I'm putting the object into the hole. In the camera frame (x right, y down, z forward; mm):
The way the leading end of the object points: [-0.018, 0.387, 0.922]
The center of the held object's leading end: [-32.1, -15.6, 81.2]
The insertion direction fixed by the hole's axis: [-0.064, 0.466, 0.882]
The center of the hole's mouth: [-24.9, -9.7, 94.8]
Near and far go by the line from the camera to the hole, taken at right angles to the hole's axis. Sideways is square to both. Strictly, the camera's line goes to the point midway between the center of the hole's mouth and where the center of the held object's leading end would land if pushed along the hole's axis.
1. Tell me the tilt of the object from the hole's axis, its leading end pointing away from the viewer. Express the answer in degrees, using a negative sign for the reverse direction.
3.5
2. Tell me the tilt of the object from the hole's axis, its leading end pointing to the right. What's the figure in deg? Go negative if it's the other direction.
4.5
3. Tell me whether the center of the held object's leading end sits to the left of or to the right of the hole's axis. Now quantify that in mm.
left, 7.9 mm
